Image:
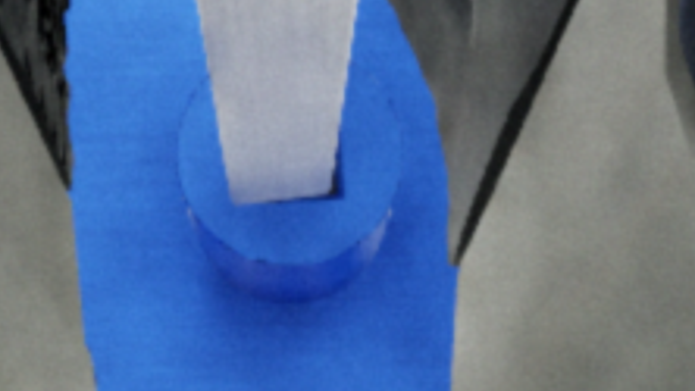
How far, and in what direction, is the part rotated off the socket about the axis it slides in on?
5 degrees counterclockwise
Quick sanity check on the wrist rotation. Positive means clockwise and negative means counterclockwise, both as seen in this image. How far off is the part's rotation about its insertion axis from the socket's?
-5°
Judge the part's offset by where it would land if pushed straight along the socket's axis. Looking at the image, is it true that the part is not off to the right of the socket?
Yes
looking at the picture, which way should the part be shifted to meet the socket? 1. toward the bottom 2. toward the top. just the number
2
